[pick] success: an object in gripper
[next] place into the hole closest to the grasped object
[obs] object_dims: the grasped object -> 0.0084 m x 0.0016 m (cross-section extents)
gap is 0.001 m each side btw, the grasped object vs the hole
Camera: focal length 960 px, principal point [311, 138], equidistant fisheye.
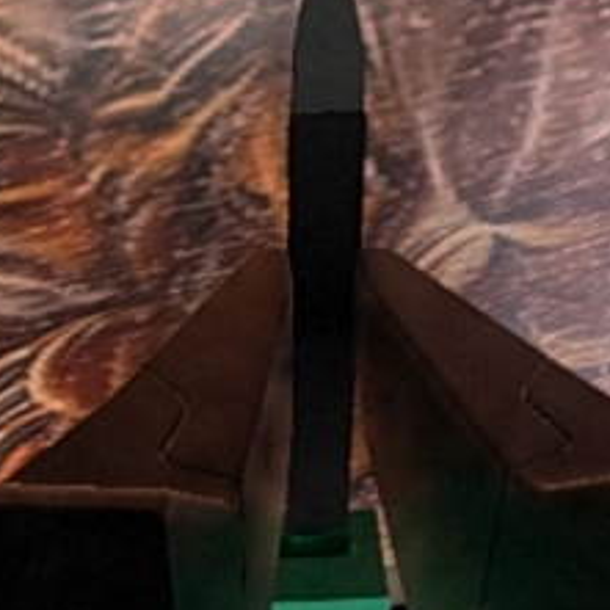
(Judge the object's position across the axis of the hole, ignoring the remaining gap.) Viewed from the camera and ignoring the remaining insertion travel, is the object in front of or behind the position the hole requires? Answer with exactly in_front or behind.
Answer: behind
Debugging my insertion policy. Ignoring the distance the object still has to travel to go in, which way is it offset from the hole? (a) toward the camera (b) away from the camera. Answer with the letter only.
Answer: b
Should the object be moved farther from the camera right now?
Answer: No
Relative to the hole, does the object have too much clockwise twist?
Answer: No.
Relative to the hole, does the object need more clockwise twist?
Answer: Yes.
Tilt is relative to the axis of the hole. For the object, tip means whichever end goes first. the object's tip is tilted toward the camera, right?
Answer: yes
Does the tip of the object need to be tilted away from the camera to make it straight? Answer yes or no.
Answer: yes
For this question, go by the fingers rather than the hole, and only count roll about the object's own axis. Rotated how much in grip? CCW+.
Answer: +9°
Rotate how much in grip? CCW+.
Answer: -9°
